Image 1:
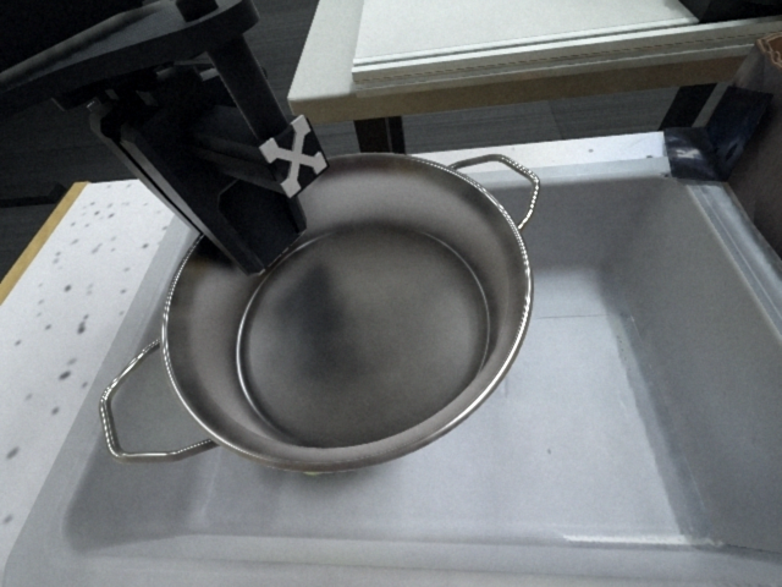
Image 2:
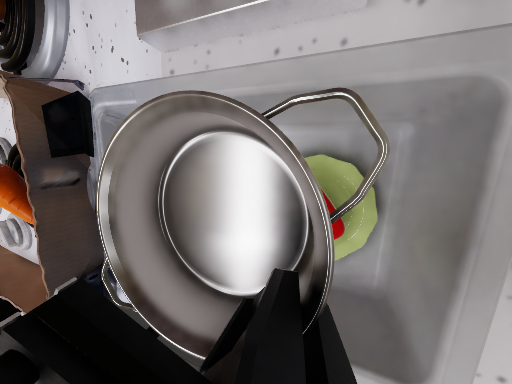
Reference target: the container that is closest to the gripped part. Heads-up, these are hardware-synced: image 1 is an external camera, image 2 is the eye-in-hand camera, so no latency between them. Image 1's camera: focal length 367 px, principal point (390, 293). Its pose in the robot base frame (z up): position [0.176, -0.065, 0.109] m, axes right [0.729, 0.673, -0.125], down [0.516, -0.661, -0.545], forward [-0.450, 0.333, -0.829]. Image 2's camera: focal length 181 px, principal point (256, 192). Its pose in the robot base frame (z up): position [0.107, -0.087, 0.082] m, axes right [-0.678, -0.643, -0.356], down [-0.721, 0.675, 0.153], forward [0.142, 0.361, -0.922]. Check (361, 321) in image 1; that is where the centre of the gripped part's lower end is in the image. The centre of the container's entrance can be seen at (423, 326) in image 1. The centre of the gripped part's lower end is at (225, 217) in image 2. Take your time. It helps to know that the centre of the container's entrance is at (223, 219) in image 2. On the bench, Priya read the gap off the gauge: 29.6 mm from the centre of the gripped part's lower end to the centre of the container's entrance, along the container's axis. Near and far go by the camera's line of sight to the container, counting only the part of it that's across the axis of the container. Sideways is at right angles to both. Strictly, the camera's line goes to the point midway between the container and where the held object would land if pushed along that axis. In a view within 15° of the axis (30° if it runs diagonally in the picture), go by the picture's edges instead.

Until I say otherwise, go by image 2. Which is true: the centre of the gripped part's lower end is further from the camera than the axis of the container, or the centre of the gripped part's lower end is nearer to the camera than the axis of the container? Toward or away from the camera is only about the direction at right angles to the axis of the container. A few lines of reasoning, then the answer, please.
Image 2: leading end at (225, 217), container at (223, 219)
Image 1: leading end at (361, 321), container at (423, 326)
Let g be the gap along the axis, d the offset away from image 2's camera, and s the offset downward in image 2
s ≈ -0.7 mm
In image 2 it looks -1.4 mm out along the axis: 0.58 g + 0.81 d = -1.4
In image 1 it looks -19.5 mm across the axis (right is positive): 0.87 d - 0.49 s = -19.5
Solving: g = 29.4 mm, d = -22.8 mm
So: Nearer
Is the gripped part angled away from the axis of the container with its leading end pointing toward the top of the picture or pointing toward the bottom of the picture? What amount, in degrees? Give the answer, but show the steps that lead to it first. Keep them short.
Leading end at (225, 217)
20 mm back along its center line: (199, 231)
If it were straight, that would be at (199, 231)
The difference has a component of 0.1 px toward the top of the picture
At about 2.62 px/mm, that's 0.1 / 2.62 = 0.0 mm
Its back end leans asin(0.0 / 20) = 0° that way
So: 0 degrees
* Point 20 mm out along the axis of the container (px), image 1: (420, 299)
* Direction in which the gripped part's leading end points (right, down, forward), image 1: [0.13, 0.54, 0.83]
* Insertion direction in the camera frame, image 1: [0.13, 0.55, 0.83]
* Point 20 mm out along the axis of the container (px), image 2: (205, 229)
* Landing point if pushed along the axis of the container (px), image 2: (249, 204)
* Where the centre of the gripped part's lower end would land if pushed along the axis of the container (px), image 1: (376, 358)
